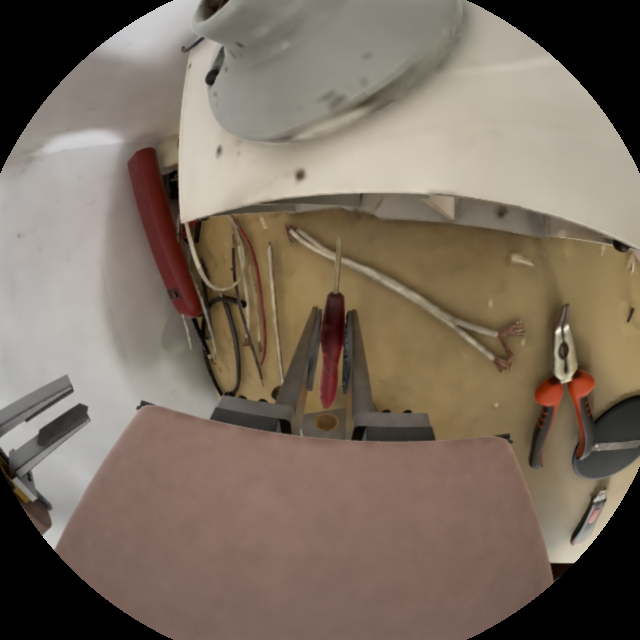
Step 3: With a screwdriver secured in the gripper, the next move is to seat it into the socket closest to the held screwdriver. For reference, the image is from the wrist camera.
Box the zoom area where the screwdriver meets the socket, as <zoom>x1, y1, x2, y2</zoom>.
<zoom>280, 350, 380, 450</zoom>
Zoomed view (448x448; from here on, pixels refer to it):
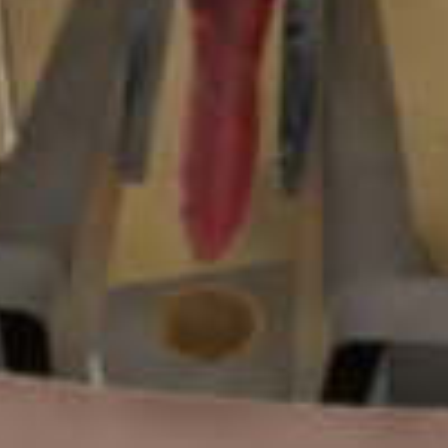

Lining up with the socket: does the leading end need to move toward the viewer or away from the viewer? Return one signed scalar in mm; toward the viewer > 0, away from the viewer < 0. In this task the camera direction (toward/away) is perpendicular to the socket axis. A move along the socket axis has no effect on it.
0

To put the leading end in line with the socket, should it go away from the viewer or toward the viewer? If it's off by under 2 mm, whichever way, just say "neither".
neither

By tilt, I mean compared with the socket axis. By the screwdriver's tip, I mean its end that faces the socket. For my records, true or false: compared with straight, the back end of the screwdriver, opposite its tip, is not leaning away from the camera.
True
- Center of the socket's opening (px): (207, 322)
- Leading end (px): (207, 258)
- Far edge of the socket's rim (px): (206, 289)
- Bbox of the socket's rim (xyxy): [159, 289, 255, 357]
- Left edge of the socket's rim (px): (159, 323)
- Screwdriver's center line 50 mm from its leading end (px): (223, 73)
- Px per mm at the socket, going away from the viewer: 3.5
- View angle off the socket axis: 43.3 degrees
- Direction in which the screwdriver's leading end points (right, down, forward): [-0.03, 0.85, 0.53]
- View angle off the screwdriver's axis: 37.1 degrees
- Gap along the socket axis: 18 mm
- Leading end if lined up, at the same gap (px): (206, 259)
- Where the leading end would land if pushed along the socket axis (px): (208, 322)
